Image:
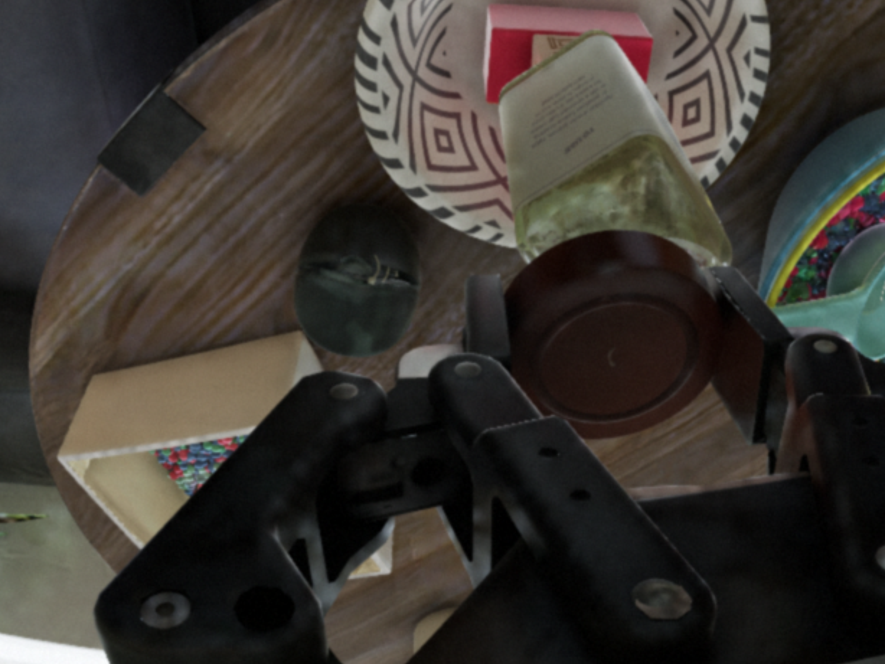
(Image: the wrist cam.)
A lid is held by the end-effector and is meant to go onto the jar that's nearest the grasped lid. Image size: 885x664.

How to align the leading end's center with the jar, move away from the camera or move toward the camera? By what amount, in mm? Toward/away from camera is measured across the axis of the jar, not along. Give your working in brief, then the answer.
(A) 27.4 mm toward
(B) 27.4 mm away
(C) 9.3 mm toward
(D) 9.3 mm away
Leading end at (604, 321), jar at (646, 308)
Gap along the axis ≈ 10.6 mm
Pushed straight on, it lands at (596, 289)
Its miss has a component of 32.2 px toward the camera
Scale that way ≈ 3.46 px/mm
Offset = 32.2 / 3.46 = 9.3 mm
=> D

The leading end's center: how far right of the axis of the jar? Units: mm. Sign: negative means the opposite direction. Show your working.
Leading end at (604, 321), jar at (646, 308)
Gap along the axis ≈ 10.6 mm
Pushed straight on, it lands at (596, 289)
Its miss has a component of 43.5 px left
Scale that way ≈ 4.61 px/mm
Offset = 43.5 / 4.61 = 9.4 mm
=> -9.4

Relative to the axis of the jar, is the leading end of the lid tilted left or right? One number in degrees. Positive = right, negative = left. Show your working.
Leading end at (604, 321)
10 mm back along its center line: (612, 354)
If it were straight, that would be at (612, 354)
The difference has a component of 0.9 px right
At about 5.17 px/mm, that's 0.9 / 5.17 = 0.2 mm
Its rear end leans asin(0.2 / 10) = 1° that way, so its leading end points left
=> -1
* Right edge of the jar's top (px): (730, 283)
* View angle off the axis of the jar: 42 degrees
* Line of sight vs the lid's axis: 41 degrees
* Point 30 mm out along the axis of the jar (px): (676, 406)
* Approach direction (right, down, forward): [-0.03, -0.47, 0.88]
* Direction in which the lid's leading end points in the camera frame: [-0.04, -0.46, 0.89]
